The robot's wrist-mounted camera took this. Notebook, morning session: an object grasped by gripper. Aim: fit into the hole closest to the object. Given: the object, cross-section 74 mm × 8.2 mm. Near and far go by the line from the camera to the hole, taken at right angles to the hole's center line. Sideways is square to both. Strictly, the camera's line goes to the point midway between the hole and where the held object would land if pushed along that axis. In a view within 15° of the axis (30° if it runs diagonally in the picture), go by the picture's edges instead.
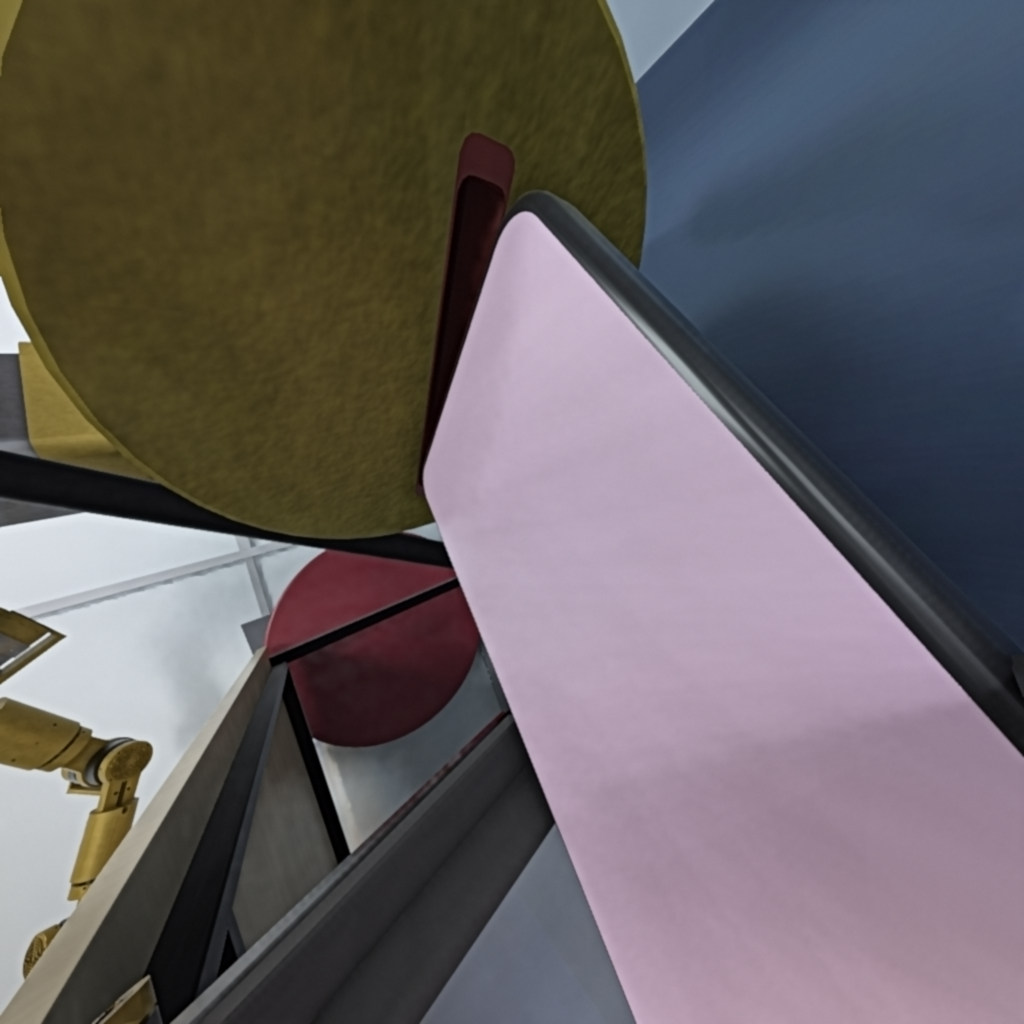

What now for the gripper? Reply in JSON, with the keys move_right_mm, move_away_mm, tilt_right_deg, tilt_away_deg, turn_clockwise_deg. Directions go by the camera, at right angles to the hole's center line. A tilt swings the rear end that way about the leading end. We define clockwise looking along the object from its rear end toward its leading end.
{"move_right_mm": -2.8, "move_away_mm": 3.9, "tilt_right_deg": 9, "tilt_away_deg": -2, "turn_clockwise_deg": -3}
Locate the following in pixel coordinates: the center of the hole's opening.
[449, 383]
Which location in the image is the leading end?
[462, 381]
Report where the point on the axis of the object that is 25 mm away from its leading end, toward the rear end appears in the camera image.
[506, 464]
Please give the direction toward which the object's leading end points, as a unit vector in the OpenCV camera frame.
[-0.42, -0.83, 0.36]
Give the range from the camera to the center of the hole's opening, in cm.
8.9 cm
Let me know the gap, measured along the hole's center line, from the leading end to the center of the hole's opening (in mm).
6.6
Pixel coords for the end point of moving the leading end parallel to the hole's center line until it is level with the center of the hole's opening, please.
[449, 365]
